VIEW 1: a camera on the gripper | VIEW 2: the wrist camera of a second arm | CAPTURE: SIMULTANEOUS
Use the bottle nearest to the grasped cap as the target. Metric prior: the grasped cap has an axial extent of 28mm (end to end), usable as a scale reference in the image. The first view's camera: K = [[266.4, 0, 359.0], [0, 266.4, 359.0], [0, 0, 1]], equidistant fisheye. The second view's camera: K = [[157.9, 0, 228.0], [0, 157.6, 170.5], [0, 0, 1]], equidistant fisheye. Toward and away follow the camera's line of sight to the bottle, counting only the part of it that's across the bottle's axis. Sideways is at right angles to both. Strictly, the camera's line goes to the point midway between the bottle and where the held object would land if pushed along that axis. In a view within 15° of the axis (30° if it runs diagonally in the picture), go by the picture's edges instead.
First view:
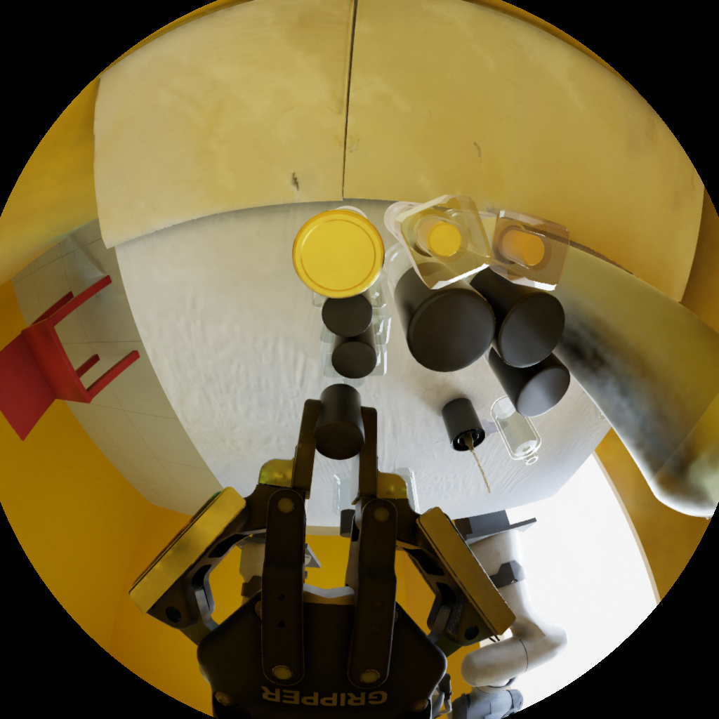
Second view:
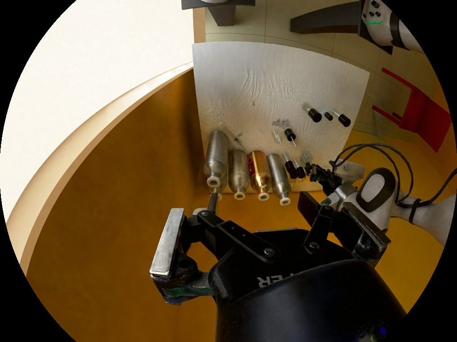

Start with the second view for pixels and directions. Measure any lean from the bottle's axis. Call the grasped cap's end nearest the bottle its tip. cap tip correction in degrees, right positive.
-7.7
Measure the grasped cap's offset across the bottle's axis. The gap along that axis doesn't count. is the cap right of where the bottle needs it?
yes
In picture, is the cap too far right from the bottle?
Yes
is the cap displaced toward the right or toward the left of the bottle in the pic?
toward the right
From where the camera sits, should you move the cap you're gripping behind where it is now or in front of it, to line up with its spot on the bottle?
In front
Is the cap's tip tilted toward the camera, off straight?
Yes.
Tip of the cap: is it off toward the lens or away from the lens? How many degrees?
Toward the lens, 6.8°
